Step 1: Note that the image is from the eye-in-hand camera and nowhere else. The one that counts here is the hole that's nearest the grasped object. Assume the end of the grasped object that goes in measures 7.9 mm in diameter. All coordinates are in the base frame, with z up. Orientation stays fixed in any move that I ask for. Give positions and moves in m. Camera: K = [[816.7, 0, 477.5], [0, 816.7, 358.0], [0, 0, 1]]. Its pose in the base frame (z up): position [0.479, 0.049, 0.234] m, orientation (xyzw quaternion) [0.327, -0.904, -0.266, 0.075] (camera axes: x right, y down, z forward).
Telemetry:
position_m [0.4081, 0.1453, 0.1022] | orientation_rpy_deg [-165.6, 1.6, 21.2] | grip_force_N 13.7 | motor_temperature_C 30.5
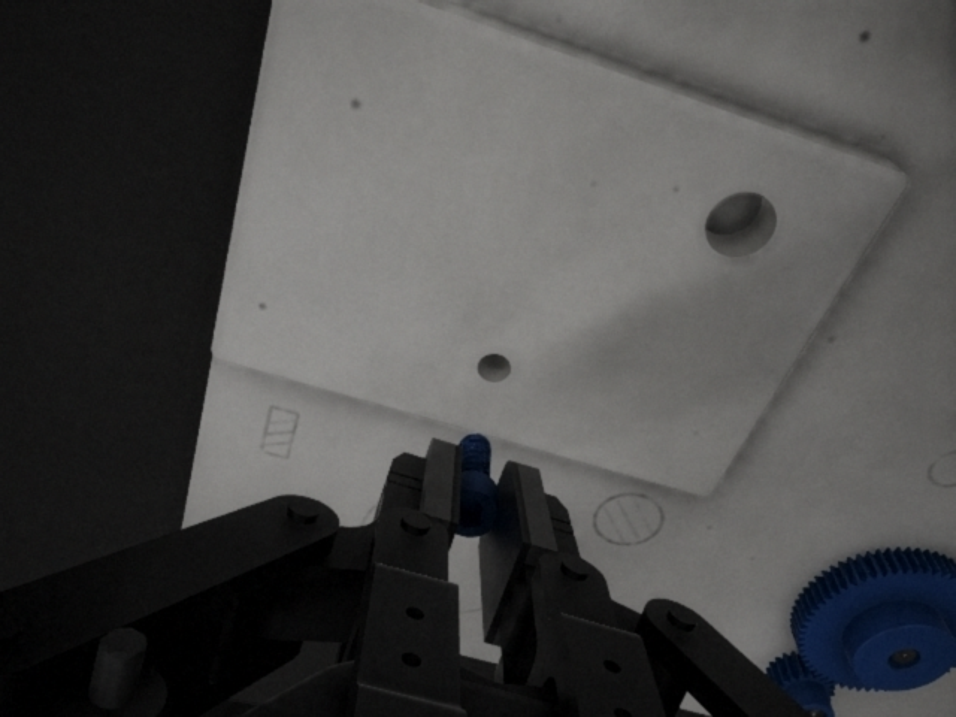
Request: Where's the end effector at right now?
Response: [0.4081, 0.1453, 0.1022]
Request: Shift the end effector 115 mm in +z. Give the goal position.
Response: [0.4081, 0.1453, 0.2172]
